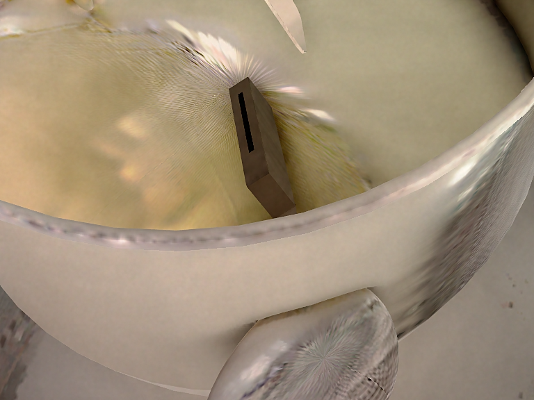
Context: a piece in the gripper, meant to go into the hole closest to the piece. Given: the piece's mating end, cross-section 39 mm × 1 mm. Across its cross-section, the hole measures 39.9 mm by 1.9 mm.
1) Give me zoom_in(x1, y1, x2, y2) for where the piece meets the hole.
zoom_in(190, 0, 450, 260)
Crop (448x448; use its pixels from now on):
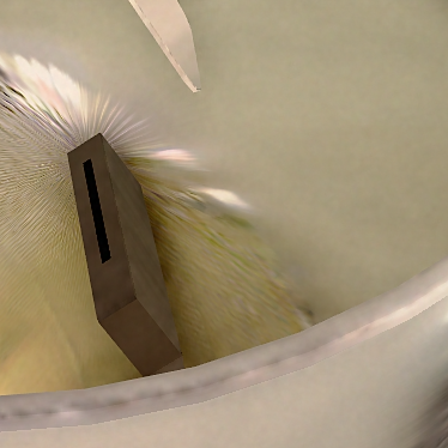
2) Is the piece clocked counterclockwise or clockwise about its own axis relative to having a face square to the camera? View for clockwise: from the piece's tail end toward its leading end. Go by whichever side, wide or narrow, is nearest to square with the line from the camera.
Clockwise
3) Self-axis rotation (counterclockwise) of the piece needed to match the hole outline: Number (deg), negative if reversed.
3
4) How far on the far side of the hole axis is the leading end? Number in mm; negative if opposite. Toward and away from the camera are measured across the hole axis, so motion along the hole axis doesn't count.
9
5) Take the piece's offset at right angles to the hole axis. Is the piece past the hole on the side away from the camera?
Yes
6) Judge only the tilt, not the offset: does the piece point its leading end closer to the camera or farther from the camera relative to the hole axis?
Closer
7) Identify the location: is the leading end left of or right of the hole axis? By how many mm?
Right, 32 mm
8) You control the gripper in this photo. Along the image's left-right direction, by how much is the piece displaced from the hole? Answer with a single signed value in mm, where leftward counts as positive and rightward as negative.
-32 mm
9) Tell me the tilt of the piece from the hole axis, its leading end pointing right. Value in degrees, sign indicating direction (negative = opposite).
-2
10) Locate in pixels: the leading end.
[194, 60]
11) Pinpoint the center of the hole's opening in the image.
[96, 208]
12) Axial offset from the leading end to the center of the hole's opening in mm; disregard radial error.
8 mm
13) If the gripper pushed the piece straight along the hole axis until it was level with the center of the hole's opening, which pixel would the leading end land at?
[216, 91]
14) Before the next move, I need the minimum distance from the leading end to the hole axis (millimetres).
34 mm
